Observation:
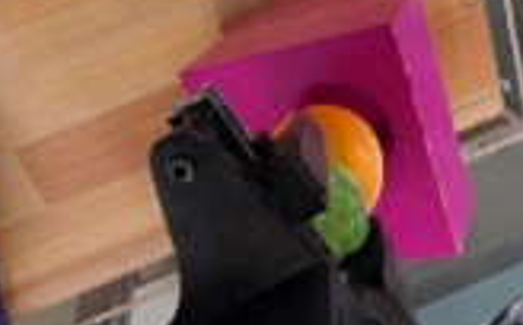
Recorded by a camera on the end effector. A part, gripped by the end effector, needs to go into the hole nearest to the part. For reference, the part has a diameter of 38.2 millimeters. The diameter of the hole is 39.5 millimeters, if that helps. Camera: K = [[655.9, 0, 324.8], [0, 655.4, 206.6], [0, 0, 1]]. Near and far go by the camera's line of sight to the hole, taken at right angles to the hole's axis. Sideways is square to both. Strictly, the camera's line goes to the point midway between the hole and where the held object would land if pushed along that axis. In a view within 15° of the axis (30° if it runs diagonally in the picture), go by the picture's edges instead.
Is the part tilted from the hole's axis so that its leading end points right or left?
left
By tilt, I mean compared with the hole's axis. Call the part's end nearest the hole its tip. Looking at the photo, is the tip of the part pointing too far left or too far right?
It's pointing too far left.
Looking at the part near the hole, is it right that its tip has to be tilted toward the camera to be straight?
Yes
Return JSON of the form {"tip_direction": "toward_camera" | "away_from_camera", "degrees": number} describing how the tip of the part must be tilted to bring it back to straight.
{"tip_direction": "toward_camera", "degrees": 12}
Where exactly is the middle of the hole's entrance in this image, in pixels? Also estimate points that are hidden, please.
(339,134)
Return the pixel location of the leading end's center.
(324,156)
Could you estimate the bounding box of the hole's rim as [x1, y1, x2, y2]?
[286, 82, 393, 182]
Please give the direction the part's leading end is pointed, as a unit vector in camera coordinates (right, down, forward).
[0.05, -0.50, 0.86]
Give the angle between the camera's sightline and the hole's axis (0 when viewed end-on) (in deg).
33°
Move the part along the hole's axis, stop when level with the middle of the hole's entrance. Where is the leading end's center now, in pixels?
(337,135)
